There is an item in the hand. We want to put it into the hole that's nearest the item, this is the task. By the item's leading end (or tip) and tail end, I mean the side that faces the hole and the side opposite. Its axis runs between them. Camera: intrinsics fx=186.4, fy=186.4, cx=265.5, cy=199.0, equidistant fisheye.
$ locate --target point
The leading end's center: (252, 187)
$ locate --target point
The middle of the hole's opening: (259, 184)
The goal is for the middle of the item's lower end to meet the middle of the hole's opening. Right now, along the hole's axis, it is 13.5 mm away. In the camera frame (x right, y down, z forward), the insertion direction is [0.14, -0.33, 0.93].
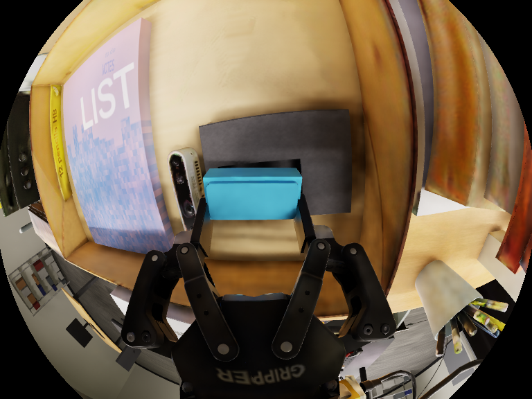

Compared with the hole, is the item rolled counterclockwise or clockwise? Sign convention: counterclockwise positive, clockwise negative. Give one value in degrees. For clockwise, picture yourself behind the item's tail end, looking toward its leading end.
-7.8
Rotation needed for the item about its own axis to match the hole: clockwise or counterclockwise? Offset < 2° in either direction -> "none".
counterclockwise
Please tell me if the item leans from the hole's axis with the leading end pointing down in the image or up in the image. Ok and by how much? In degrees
up, 7.3°
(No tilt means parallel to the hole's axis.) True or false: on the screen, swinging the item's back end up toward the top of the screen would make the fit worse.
False
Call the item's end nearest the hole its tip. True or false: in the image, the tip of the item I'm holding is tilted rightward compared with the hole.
False
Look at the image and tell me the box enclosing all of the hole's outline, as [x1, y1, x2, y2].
[217, 158, 303, 207]
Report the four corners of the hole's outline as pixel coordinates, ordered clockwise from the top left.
(217, 166), (300, 158), (303, 202), (224, 207)
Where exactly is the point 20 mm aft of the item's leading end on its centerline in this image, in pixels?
(252, 199)
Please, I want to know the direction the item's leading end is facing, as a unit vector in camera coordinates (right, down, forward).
[-0.05, -0.45, 0.89]
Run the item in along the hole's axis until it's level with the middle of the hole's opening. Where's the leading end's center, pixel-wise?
(256, 183)
